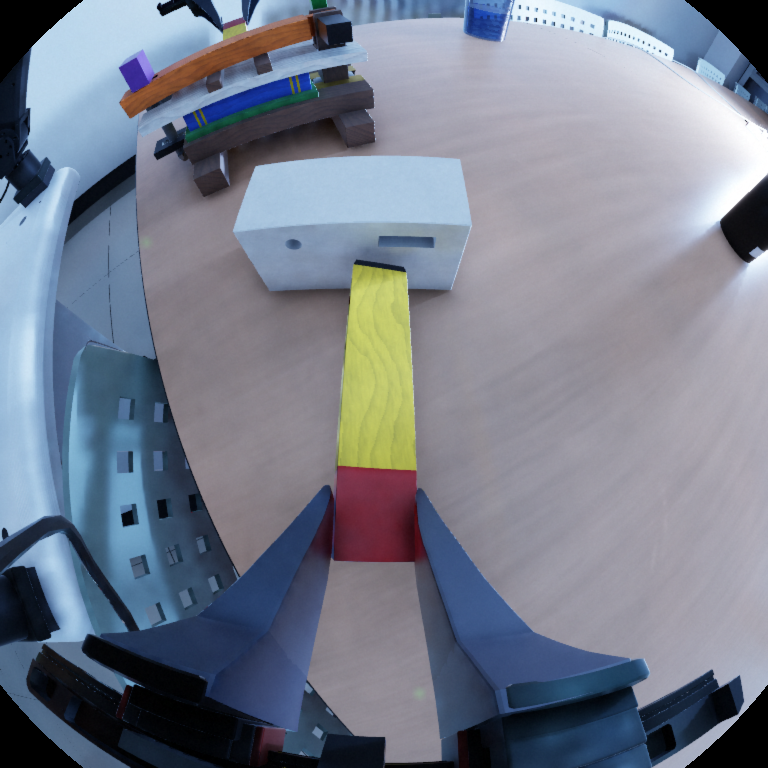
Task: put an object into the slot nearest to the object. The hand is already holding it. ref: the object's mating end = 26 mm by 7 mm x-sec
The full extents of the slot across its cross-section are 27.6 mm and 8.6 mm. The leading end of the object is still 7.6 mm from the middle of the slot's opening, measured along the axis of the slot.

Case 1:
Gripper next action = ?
Swing the object's back end 13° away from the camera, pivoting on its leading end. Twist it 12° counterclockwise, as seen from its back end. Shift the object 0.0129 m right and 0.0081 m toward the camera. Then push it straight in.
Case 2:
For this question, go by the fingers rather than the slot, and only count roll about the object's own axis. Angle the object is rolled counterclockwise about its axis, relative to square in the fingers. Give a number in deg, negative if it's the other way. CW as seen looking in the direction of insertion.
-13
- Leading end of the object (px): [380, 263]
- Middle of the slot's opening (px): [406, 241]
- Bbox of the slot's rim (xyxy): [377, 235, 436, 248]
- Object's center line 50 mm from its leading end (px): [377, 348]
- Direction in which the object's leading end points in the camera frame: [0.02, -0.89, 0.45]
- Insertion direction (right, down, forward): [0.02, -0.97, 0.25]
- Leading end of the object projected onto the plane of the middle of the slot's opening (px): [380, 251]
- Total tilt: 13°
